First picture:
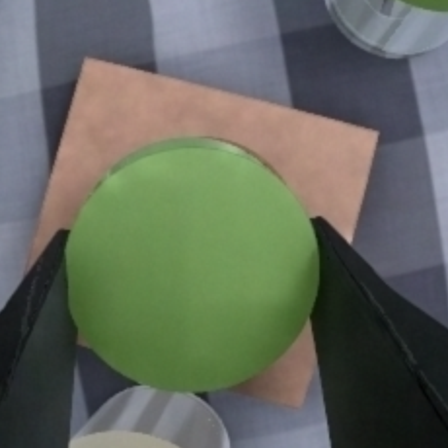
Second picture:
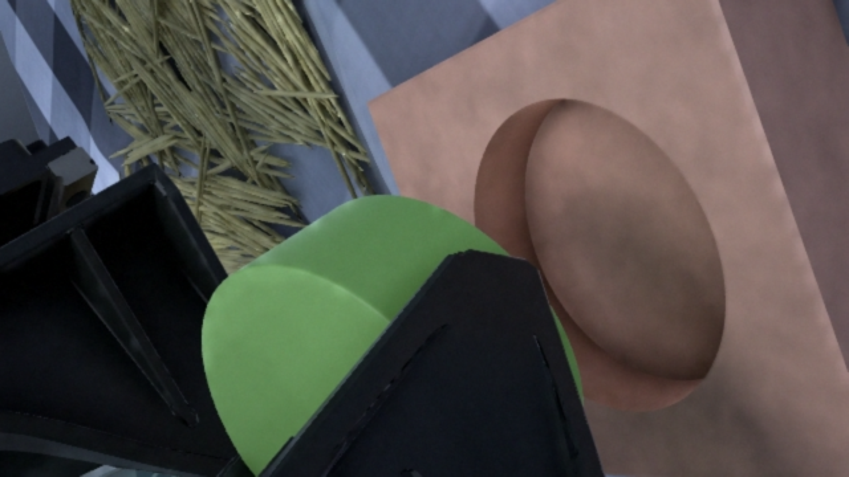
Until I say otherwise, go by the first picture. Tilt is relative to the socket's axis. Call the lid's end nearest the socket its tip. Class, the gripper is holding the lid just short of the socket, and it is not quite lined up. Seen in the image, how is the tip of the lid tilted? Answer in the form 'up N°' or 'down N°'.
up 12°

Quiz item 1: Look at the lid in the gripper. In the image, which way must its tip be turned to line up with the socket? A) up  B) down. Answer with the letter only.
B

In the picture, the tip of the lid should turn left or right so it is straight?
right

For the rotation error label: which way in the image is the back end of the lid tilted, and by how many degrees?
Right, 7°

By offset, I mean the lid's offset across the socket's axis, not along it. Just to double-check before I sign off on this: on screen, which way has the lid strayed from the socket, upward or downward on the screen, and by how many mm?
Downward, 2.2 mm

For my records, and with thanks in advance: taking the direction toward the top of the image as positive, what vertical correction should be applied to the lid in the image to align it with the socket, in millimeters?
+2.2 mm

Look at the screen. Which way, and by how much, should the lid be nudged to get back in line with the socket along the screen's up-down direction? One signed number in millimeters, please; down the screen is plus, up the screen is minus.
-2.2 mm
